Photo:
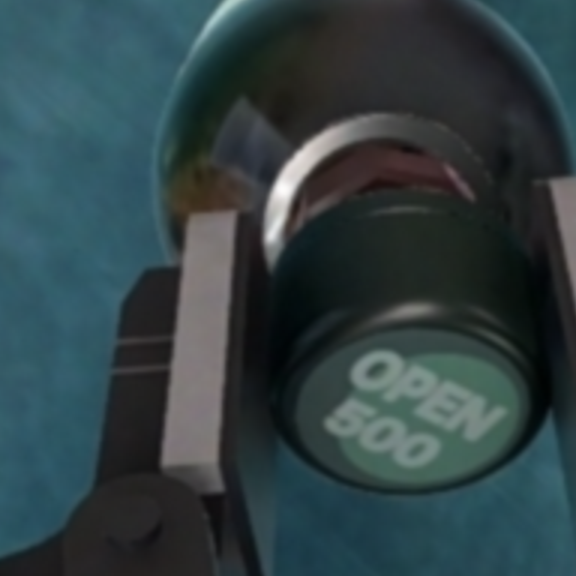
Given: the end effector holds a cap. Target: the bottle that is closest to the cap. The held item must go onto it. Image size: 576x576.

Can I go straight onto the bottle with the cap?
Not yet. Tilt the cap's rear end 27° up in the image, pivoting on its leading end. Then guide it straight on.
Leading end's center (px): (402, 290)
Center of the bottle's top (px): (392, 267)
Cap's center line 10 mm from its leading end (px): (406, 353)
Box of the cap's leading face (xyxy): [269, 186, 533, 383]
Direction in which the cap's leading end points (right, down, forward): [-0.02, -0.68, 0.74]
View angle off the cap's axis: 42°
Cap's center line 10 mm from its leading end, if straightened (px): (409, 314)
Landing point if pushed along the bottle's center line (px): (395, 269)
